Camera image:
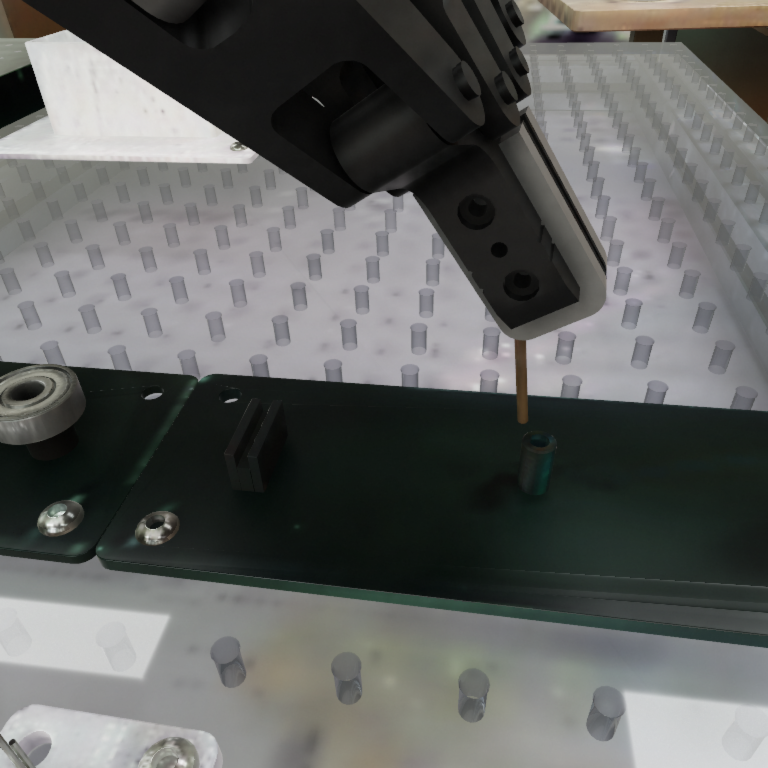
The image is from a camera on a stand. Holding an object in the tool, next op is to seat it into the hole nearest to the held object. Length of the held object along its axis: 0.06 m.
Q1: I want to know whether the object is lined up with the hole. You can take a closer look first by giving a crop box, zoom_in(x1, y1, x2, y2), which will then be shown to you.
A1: zoom_in(430, 300, 600, 470)
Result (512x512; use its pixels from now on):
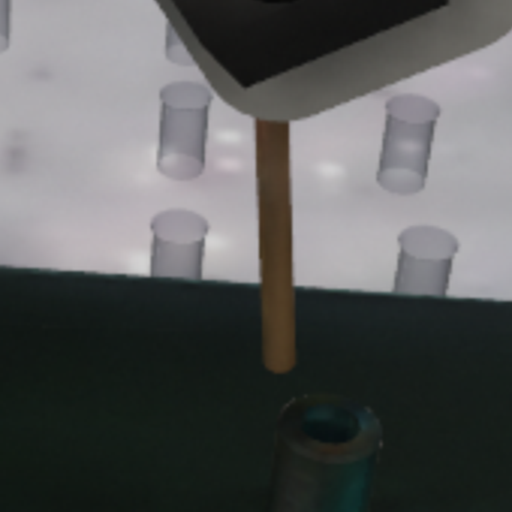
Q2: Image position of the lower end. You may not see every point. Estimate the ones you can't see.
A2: [279, 364]
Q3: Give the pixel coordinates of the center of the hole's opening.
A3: [329, 423]
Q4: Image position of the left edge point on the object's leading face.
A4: [263, 363]
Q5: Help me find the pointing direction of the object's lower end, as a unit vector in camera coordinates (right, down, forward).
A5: [0.15, 0.80, 0.58]
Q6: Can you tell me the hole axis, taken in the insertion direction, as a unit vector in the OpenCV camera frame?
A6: [0.03, 0.80, 0.60]
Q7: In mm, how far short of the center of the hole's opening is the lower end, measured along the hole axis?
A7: 1 mm
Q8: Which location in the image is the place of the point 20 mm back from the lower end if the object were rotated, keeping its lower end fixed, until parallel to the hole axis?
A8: [306, 154]
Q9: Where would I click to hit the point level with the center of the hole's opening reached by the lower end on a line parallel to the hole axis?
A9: [277, 378]
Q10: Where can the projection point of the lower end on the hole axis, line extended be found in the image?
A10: [332, 409]
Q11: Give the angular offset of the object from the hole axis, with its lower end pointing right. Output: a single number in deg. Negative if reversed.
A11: 7
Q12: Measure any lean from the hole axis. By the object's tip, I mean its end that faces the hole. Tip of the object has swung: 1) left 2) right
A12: 2
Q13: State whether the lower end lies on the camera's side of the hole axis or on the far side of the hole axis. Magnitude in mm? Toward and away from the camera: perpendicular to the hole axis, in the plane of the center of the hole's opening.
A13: far side, 4 mm
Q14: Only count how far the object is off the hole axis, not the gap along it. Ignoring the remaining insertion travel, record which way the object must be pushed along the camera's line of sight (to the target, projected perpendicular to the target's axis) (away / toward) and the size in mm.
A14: Toward, 4 mm
